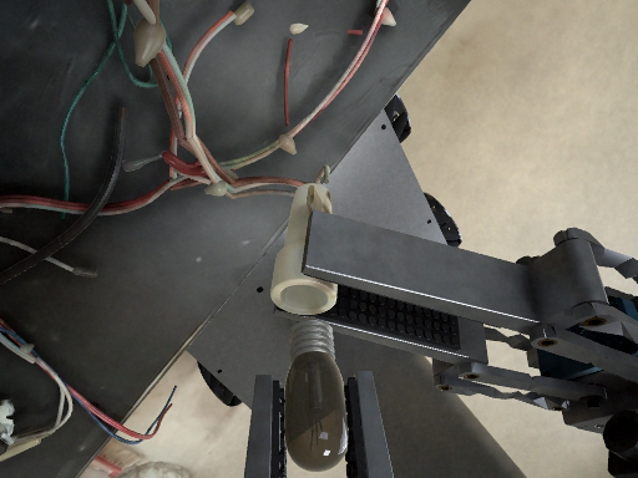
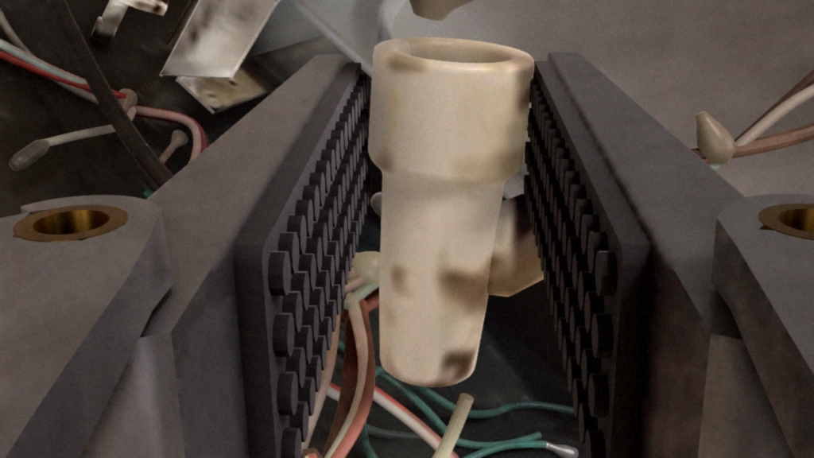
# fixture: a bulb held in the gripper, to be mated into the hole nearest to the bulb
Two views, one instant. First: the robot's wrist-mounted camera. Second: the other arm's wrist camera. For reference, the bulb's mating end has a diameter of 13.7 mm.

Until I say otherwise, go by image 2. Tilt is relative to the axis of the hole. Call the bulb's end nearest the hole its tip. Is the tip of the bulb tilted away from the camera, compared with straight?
Yes
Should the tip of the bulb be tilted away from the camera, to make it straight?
No
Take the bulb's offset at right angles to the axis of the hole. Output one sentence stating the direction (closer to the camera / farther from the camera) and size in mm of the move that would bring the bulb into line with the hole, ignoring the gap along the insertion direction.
Move it 4.2 mm farther from the camera.
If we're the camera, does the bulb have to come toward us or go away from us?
away from us
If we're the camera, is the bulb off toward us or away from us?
toward us
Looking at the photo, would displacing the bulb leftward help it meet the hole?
No
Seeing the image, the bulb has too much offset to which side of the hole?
The left
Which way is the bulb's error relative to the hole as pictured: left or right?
Left
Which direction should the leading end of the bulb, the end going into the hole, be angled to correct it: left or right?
right
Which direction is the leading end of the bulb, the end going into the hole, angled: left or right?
left
